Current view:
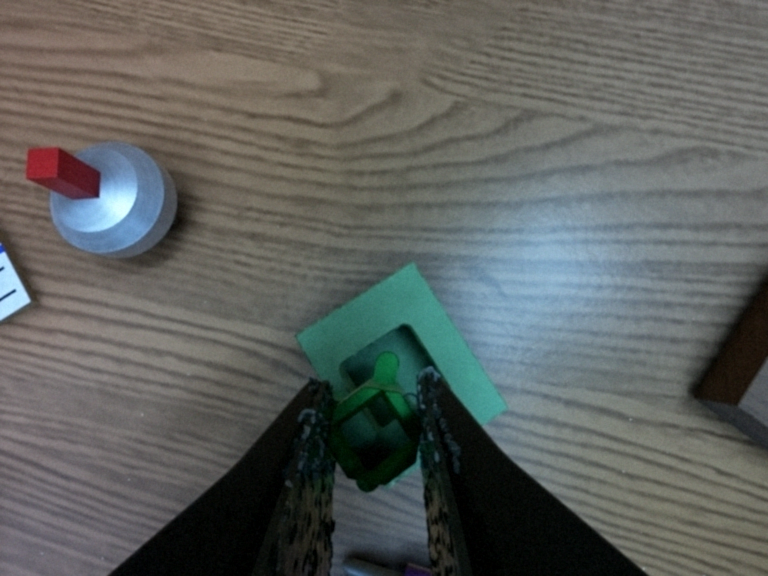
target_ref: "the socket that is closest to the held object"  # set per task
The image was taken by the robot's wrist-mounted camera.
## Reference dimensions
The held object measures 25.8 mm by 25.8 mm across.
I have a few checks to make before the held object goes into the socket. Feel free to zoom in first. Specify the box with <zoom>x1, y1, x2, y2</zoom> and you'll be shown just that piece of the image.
<zoom>260, 300, 520, 560</zoom>
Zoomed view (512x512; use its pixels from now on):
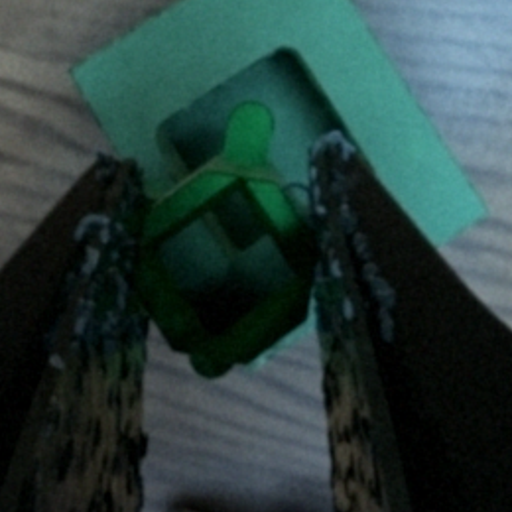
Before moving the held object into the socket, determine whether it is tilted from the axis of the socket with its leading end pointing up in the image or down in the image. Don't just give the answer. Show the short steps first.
Leading end at [237, 212]
30 mm back along its center line: [230, 241]
If it were straight, that would be at [229, 251]
The difference has a component of 9.3 px up in the image
At about 8.63 px/mm, that's 9.3 / 8.63 = 1.1 mm
Its rear end leans asin(1.1 / 30) = 2° that way, so its leading end points down in the image
Answer: Down
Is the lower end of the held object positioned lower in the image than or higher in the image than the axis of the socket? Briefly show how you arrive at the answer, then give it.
Leading end at [237, 212], socket at [265, 157]
Gap along the axis ≈ 7.2 mm
Pushed straight in, it lands at [239, 205]
Its miss has a component of 48.2 px down in the image
Scale that way ≈ 6.14 px/mm
Offset = 48.2 / 6.14 = 7.9 mm
Answer: Lower
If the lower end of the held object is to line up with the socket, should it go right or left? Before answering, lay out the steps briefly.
Leading end at [237, 212], socket at [265, 157]
Gap along the axis ≈ 7.2 mm
Pushed straight in, it lands at [239, 205]
Its miss has a component of 26.1 px left
Scale that way ≈ 5.99 px/mm
Offset = 26.1 / 5.99 = 4.4 mm
Answer: Right
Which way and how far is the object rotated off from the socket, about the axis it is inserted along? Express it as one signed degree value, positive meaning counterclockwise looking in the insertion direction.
+3°
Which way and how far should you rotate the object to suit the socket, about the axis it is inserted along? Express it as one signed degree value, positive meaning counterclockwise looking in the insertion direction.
-3°
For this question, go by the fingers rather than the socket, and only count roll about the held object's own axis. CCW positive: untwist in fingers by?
-32°
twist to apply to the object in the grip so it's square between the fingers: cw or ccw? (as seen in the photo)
cw
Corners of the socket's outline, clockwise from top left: [147, 130], [291, 38], [384, 185], [238, 281]
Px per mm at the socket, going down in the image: 6.1
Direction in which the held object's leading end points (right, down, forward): [0.02, 0.17, 0.98]
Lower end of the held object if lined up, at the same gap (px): [265, 161]
